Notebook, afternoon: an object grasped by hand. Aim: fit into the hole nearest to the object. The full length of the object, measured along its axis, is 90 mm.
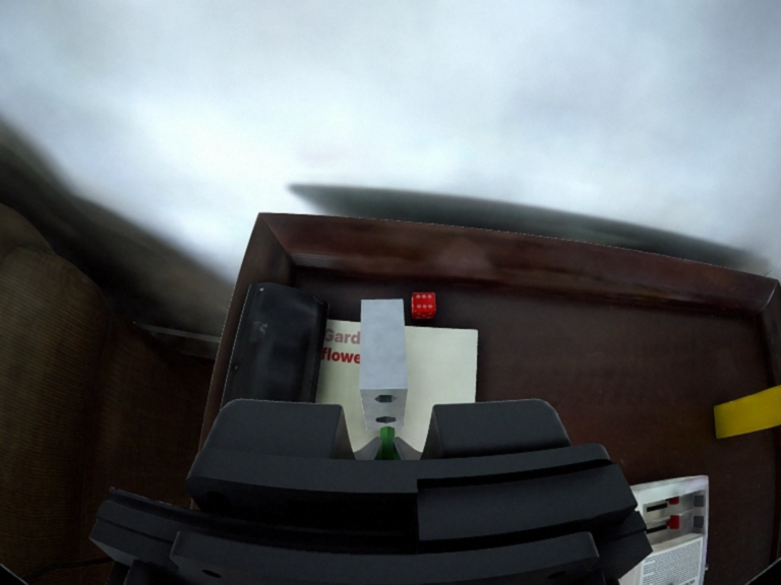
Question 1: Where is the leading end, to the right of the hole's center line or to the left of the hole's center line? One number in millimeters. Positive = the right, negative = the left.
0.6
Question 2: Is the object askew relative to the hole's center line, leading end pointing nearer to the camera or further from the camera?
Further
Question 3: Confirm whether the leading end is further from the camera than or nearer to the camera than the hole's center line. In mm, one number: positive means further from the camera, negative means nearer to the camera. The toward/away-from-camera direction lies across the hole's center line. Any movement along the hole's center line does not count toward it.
-4.6
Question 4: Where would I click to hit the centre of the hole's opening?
(386, 419)
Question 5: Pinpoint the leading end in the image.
(387, 429)
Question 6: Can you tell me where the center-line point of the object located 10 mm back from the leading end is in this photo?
(387, 448)
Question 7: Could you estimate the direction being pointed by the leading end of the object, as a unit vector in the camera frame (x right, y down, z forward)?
[-0.01, -0.62, 0.78]
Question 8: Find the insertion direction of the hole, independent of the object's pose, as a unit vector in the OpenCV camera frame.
[-0.03, -0.78, 0.62]
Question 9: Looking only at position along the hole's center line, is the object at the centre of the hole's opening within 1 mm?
No
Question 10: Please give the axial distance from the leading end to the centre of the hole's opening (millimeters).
6.6 mm
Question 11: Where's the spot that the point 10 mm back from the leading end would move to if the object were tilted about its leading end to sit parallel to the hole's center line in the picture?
(387, 449)
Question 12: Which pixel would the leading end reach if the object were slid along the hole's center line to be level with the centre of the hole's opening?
(387, 416)
